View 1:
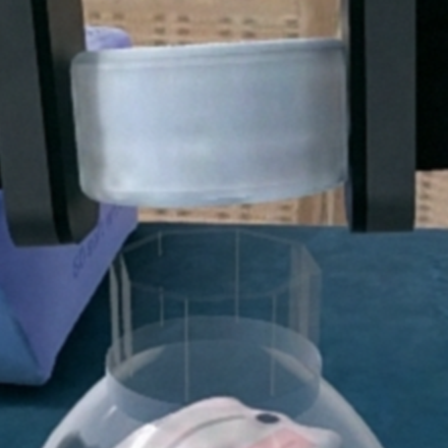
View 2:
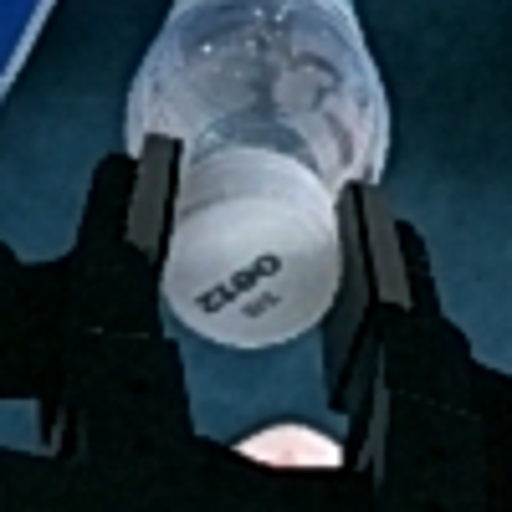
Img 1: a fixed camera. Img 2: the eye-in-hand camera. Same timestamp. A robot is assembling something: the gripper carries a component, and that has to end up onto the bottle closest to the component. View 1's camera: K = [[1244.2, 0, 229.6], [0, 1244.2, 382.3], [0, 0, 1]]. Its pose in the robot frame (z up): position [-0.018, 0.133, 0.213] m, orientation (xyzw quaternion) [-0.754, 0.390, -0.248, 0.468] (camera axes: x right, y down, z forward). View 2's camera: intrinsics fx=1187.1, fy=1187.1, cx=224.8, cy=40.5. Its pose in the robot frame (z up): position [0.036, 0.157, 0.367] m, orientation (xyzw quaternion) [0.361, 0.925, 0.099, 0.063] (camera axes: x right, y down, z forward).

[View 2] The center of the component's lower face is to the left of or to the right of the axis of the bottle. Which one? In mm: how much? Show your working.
Leading end at (248, 221), bottle at (251, 202)
Gap along the axis ≈ 8.6 mm
Pushed straight on, it lands at (249, 203)
Its miss has a component of 1.8 px to the left
Scale that way ≈ 5.47 px/mm
Offset = 1.8 / 5.47 = 0.3 mm
=> 0.3 mm left
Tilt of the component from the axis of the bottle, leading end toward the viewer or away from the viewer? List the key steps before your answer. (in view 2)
If it were straight, the component would be seen about 22° from end-on
It's seen about 33° from end-on
Its tail end leans 33 - 22 = 11° away from the viewer, so its leading end points toward the viewer
=> toward
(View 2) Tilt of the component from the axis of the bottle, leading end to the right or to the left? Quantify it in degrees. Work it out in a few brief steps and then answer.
Leading end at (248, 221)
10 mm back along its center line: (248, 254)
If it were straight, that would be at (247, 244)
The difference has a component of 2.0 px to the right
At about 5.95 px/mm, that's 2.0 / 5.95 = 0.3 mm
Its tail end leans asin(0.3 / 10) = 2° that way, so its leading end points to the left
=> 2° left
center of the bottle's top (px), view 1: (213, 262)
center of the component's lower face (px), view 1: (216, 190)
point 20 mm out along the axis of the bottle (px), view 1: (214, 90)
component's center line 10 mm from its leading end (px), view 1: (211, 100)
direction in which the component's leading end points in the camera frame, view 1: [0.05, 0.96, 0.27]
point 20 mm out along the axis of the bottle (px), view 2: (248, 246)
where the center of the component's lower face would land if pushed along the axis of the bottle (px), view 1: (216, 261)
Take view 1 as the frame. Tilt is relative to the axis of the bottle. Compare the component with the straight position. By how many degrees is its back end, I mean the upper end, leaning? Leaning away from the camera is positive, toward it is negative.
+11°
